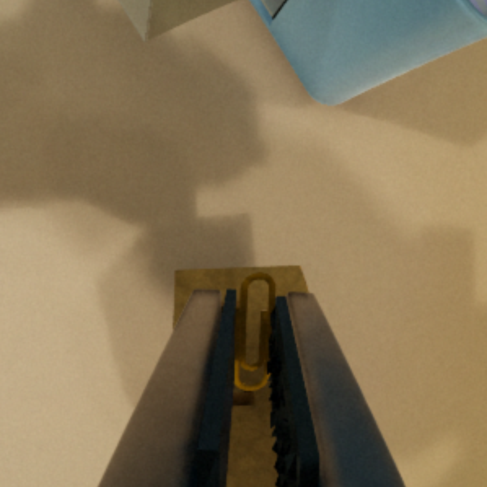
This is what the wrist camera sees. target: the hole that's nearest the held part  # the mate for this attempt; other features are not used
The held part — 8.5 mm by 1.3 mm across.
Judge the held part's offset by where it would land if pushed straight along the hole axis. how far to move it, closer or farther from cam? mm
closer, 0.8 mm
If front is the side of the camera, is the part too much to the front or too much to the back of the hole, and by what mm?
Too much to the back, 0.8 mm.
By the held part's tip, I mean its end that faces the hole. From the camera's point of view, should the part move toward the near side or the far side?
Toward the near side.
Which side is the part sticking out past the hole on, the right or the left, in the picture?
right
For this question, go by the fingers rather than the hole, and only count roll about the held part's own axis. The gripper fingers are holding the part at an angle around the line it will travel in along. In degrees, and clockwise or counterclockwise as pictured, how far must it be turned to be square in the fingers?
8.7 degrees, clockwise
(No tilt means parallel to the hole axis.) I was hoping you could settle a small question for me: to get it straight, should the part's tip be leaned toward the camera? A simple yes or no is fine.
No
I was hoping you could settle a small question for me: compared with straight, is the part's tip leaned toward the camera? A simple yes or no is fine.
Yes
